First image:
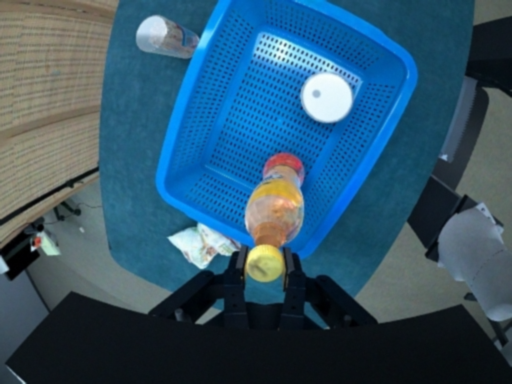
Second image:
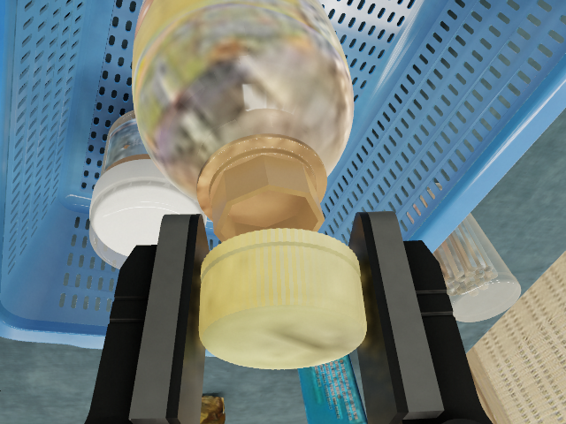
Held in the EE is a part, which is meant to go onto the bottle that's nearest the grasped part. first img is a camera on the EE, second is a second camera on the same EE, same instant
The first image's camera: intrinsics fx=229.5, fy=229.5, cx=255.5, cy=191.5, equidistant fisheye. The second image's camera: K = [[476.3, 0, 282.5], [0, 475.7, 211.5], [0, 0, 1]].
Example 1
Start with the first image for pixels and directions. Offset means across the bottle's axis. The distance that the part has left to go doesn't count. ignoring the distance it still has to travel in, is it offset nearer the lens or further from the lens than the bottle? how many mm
further from the lens, 4.5 mm
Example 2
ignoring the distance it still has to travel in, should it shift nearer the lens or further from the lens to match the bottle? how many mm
nearer the lens, 4.5 mm
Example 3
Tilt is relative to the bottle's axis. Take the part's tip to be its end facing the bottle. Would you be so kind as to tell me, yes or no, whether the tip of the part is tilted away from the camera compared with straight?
Yes
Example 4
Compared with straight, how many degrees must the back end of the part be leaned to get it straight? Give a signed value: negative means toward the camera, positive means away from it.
+9°
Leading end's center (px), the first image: (265, 259)
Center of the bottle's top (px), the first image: (267, 244)
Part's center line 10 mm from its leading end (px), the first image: (265, 266)
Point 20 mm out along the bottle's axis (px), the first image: (264, 258)
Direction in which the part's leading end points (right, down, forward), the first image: [0.04, -0.28, 0.96]
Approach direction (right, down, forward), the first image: [0.17, -0.40, 0.90]
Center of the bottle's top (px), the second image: (270, 226)
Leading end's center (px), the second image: (280, 272)
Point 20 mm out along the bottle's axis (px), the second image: (284, 299)
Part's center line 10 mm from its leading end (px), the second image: (281, 320)
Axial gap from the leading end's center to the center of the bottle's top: 16.8 mm
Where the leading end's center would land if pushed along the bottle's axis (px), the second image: (268, 212)
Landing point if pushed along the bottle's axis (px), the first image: (267, 248)
